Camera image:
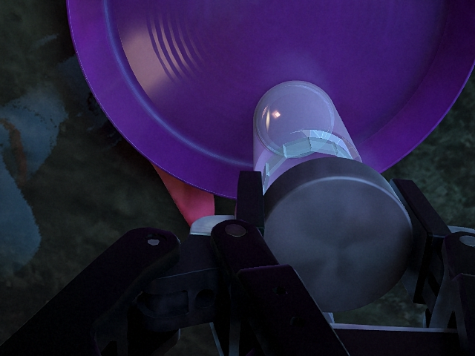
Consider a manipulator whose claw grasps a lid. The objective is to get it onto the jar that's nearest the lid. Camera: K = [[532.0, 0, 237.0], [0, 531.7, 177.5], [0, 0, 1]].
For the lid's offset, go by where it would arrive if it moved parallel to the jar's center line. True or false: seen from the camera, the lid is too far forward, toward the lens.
True
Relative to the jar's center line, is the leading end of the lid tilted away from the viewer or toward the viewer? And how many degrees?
away, 1.0°
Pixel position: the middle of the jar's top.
(312, 195)
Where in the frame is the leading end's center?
(327, 223)
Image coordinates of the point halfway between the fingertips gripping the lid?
(320, 202)
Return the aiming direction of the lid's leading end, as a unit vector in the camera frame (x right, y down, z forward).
[0.01, -0.38, 0.92]
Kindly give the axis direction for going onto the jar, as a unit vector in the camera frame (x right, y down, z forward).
[0.03, -0.40, 0.91]
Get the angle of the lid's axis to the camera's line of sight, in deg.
28.7°
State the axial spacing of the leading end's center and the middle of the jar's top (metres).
0.0332 m
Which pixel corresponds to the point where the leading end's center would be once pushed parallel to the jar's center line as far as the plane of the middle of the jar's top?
(315, 178)
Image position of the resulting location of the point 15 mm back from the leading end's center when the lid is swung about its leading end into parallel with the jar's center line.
(334, 250)
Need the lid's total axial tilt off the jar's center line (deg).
1.5°
